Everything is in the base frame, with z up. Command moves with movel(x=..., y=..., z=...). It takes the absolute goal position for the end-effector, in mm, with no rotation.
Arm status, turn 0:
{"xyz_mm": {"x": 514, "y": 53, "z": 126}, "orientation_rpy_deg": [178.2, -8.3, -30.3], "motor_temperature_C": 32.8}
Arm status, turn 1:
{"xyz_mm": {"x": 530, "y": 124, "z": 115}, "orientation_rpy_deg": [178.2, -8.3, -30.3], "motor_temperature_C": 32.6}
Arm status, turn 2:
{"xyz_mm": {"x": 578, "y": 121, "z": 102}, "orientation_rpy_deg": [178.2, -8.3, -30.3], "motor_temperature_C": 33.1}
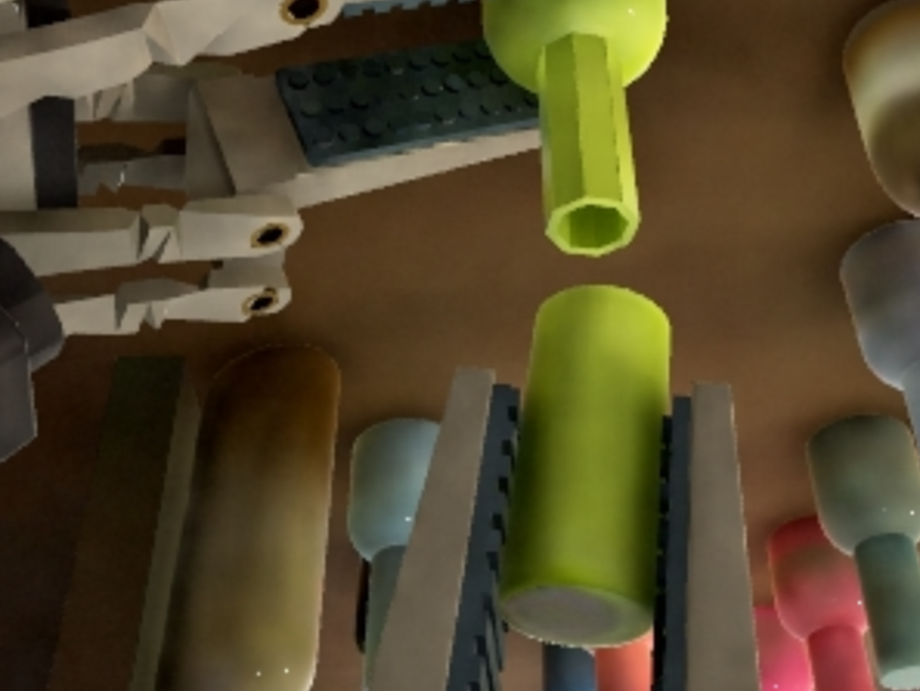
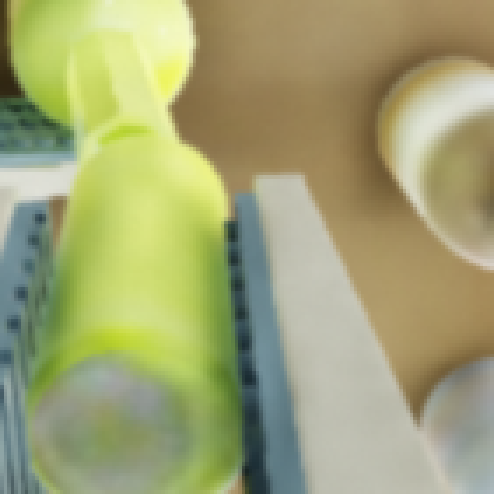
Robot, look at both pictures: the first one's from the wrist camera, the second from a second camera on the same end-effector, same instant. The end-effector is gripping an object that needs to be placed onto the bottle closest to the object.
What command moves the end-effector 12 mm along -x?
movel(x=566, y=121, z=102)
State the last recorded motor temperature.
33.1 C
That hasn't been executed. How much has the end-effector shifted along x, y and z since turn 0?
{"x": 64, "y": 68, "z": -24}
